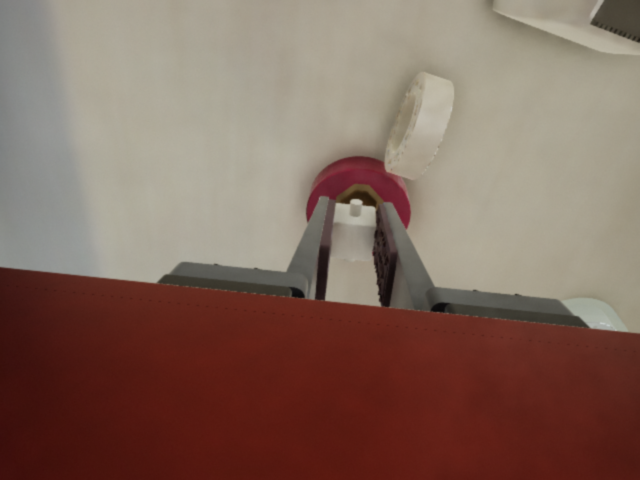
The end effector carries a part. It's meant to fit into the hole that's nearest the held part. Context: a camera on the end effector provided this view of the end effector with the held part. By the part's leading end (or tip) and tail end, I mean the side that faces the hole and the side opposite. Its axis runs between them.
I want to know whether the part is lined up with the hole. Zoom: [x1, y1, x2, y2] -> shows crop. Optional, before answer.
[260, 100, 460, 300]
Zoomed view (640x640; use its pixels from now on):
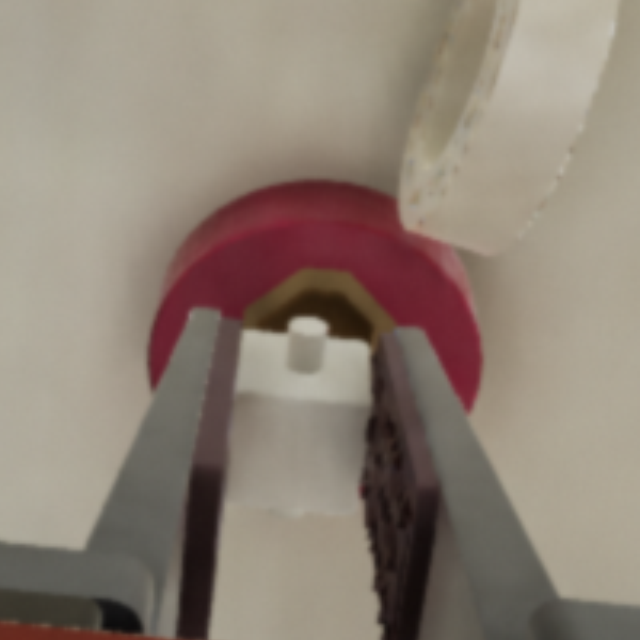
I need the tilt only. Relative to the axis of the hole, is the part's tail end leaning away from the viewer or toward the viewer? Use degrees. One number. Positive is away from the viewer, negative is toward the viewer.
-3
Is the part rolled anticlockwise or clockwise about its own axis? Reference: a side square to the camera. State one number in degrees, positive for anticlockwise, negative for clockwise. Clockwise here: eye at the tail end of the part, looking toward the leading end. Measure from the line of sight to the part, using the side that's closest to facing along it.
-4
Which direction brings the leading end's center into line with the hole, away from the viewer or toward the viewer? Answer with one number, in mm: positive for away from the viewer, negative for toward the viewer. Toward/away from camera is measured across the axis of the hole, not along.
13.5
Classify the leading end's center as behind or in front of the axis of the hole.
in front
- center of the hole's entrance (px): (312, 372)
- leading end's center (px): (297, 388)
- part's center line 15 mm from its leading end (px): (295, 448)
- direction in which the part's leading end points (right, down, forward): [0.09, -0.54, 0.84]
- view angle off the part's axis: 30°
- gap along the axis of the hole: 25.5 mm
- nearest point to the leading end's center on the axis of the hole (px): (310, 469)
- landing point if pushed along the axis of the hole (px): (301, 296)
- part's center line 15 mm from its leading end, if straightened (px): (295, 452)
